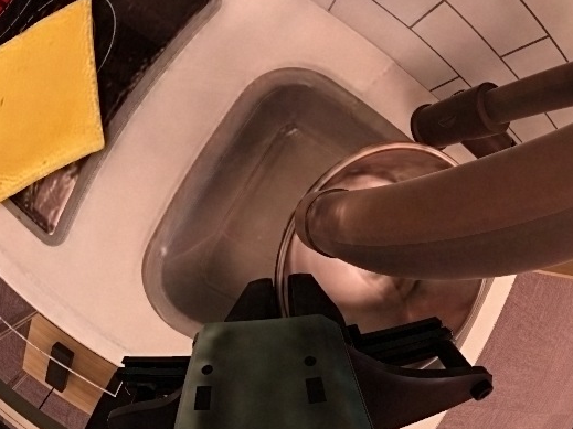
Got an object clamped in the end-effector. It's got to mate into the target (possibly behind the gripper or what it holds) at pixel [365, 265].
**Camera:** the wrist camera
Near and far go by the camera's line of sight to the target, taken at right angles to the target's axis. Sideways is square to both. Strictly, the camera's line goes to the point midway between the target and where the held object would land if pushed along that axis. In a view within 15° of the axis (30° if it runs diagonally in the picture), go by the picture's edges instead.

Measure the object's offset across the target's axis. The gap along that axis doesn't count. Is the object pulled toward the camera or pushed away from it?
pulled
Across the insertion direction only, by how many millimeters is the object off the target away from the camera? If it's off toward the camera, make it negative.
-15 mm
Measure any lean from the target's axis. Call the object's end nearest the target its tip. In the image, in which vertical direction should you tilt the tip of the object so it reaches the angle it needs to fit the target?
Down
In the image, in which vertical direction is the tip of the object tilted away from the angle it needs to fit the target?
Up
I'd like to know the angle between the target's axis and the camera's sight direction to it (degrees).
28°
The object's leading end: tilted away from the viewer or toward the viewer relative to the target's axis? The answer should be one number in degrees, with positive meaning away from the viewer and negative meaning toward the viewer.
-3
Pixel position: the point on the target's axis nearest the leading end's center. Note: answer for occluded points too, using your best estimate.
[374, 269]
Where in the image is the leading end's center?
[358, 251]
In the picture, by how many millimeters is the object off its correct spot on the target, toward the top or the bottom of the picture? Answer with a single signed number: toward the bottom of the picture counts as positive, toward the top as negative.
-7 mm
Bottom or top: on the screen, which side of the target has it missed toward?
top
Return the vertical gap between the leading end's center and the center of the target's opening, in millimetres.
12 mm
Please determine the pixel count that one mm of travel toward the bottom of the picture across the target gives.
1.5
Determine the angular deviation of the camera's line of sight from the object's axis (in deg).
29°
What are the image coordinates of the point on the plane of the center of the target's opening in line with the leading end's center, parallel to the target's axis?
[350, 248]
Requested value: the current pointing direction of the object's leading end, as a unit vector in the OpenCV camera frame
[-0.40, -0.07, 0.91]
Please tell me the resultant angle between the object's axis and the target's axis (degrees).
5°
